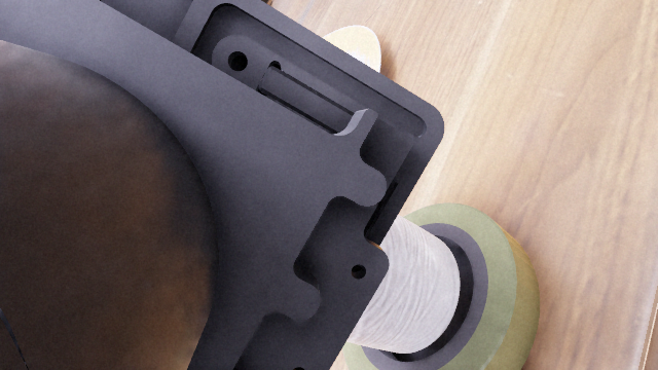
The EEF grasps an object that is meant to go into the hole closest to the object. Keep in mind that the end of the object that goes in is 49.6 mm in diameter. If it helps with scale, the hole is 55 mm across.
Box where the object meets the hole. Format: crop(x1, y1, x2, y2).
crop(340, 120, 590, 370)
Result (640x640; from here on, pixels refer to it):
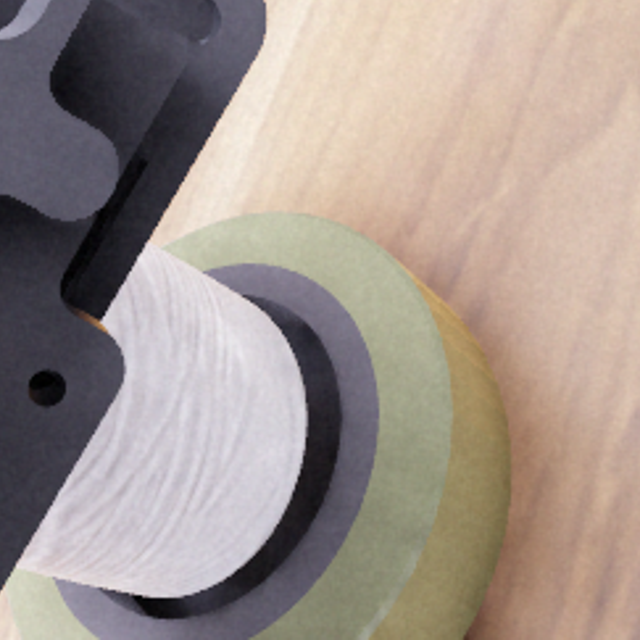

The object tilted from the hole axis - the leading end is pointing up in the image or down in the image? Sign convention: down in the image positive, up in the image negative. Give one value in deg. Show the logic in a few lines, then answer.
Leading end at (187, 441)
10 mm back along its center line: (144, 424)
If it were straight, that would be at (147, 416)
The difference has a component of 8.3 px down in the image
At about 6.5 px/mm, that's 8.3 / 6.5 = 1.3 mm
Its back end leans asin(1.3 / 10) = 7° that way, so its leading end points up in the image
Final answer: -7

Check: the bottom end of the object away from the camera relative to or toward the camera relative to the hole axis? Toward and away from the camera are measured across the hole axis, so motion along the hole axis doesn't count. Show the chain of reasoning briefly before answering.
Leading end at (187, 441), hole at (191, 446)
Gap along the axis ≈ 4.0 mm
Pushed straight in, it lands at (202, 450)
Its miss has a component of 12.2 px toward the camera
Scale that way ≈ 4.6 px/mm
Offset = 12.2 / 4.6 = 2.7 mm
Final answer: toward

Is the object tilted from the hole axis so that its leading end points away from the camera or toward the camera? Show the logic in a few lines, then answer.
If it were straight, the object would be seen about 45° from end-on
It's seen about 43° from end-on
Its back end leans 45 - 43 = 2° toward the camera, so its leading end points away from the camera
Final answer: away

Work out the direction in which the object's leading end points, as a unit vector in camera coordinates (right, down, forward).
[0.76, 0.39, 0.53]

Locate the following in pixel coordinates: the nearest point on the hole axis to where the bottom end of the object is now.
(175, 436)

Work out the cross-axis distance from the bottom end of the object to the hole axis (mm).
2.7 mm
